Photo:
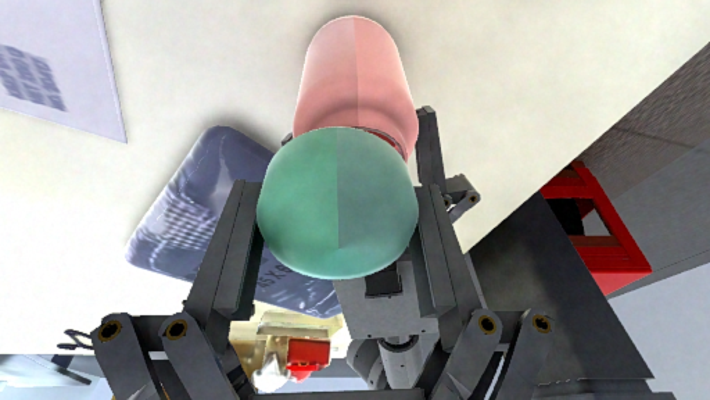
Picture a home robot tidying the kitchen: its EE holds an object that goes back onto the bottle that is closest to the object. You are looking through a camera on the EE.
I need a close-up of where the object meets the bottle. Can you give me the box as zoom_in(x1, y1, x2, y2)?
zoom_in(230, 70, 470, 310)
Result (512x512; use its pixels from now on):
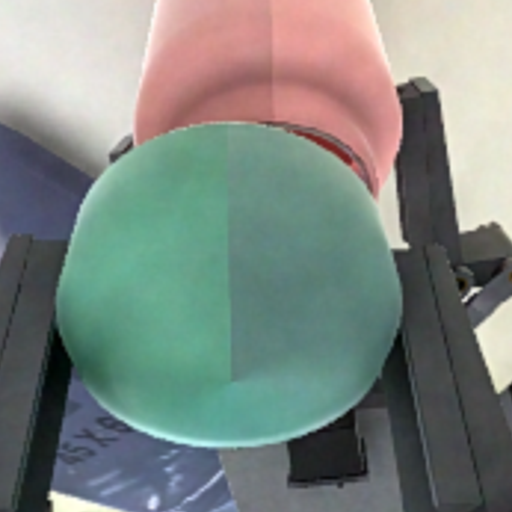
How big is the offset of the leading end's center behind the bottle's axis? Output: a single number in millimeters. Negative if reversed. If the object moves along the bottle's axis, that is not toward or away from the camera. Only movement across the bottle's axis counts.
-0.3
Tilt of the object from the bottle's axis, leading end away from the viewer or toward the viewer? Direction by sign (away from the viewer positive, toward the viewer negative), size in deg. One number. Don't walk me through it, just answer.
+12
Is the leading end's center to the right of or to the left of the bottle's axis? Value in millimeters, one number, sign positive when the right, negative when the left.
-10.3
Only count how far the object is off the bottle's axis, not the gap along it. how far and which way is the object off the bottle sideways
10.3 mm left
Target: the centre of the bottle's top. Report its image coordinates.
[271, 204]
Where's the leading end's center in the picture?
[231, 254]
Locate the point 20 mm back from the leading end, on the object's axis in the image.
[231, 309]
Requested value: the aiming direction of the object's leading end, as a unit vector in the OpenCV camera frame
[-0.05, -0.62, 0.78]
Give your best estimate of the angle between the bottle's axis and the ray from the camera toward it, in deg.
43
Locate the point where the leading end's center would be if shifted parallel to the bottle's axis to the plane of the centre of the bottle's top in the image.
[232, 203]
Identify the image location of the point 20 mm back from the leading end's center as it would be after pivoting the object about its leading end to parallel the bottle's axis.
[230, 321]
